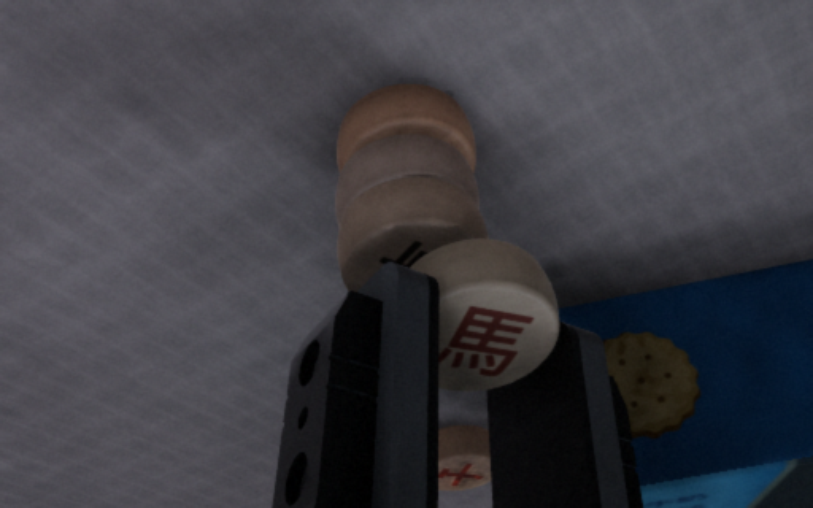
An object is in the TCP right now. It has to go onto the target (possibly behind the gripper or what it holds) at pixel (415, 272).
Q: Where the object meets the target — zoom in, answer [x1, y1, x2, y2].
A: [220, 80, 610, 470]
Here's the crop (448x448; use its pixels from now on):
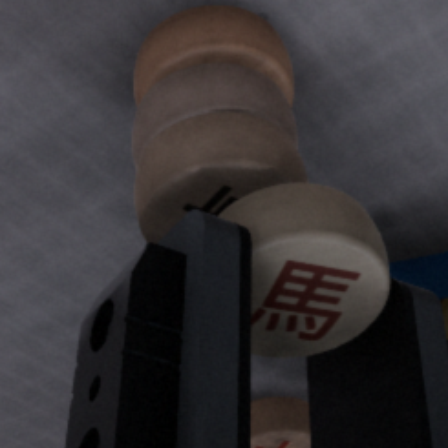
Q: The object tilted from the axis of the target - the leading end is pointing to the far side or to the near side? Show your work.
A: If it were straight, the object would be seen about 53° from end-on
It's seen about 46° from end-on
Its rear end leans 53 - 46 = 7° to the near side, so its leading end points to the far side
Final answer: far side
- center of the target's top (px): (224, 221)
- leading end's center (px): (286, 245)
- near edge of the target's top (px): (214, 164)
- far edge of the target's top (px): (234, 271)
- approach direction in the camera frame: [-0.09, -0.76, 0.64]
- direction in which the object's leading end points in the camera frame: [-0.10, -0.67, 0.74]
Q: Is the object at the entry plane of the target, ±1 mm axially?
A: no
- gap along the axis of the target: 5.4 mm
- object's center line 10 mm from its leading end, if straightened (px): (297, 306)
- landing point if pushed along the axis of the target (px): (281, 216)
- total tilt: 8°
